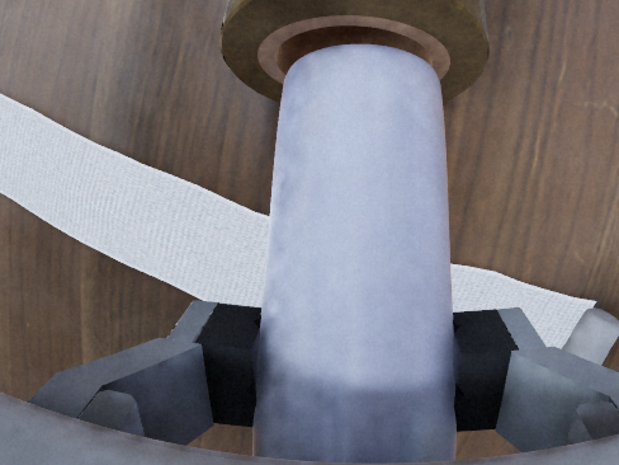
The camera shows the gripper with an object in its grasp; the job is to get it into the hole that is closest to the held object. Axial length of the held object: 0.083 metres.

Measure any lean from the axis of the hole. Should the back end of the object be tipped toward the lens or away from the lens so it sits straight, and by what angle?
Away from the lens, 6°
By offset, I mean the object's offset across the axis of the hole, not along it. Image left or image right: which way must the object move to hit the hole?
Image left
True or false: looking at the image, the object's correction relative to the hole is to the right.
False
